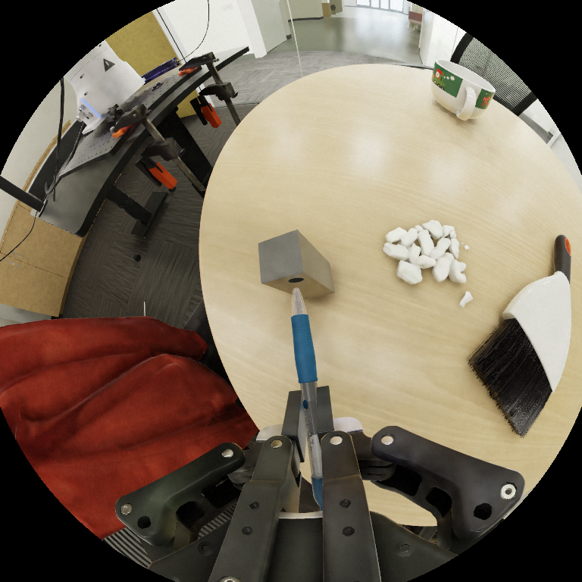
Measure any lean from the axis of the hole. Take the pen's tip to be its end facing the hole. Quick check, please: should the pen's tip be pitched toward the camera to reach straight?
Yes
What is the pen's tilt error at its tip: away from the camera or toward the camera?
The tip is off by 10° away from the camera.
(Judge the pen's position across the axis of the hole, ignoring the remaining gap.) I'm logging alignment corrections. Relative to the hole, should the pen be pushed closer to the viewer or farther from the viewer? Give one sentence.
It should be pushed closer to the viewer.
